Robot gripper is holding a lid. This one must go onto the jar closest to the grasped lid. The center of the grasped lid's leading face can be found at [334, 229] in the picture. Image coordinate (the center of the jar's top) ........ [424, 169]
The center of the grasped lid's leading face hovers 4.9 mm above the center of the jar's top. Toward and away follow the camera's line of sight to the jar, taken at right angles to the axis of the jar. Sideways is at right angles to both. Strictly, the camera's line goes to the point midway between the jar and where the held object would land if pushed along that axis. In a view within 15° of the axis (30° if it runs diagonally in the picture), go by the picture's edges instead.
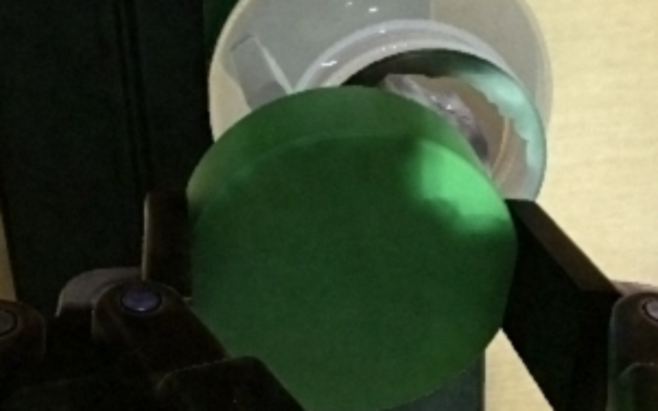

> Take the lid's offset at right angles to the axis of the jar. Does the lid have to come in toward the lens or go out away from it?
in
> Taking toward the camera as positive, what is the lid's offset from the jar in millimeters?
-0.9 mm
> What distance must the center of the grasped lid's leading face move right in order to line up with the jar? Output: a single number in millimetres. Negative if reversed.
20.7
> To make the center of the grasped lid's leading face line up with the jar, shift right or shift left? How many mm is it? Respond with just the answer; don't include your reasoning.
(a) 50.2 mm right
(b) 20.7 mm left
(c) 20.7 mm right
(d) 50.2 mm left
c
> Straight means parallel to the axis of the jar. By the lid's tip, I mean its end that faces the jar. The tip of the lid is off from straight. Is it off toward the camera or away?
toward
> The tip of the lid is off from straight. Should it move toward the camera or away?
away
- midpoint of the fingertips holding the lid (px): [338, 225]
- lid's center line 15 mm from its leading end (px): [347, 273]
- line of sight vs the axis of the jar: 27°
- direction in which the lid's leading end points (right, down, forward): [-0.01, -0.38, 0.93]
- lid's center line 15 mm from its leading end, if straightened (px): [348, 267]
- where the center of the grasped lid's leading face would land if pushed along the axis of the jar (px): [330, 217]
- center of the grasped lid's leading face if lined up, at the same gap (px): [430, 179]
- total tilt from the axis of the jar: 5°
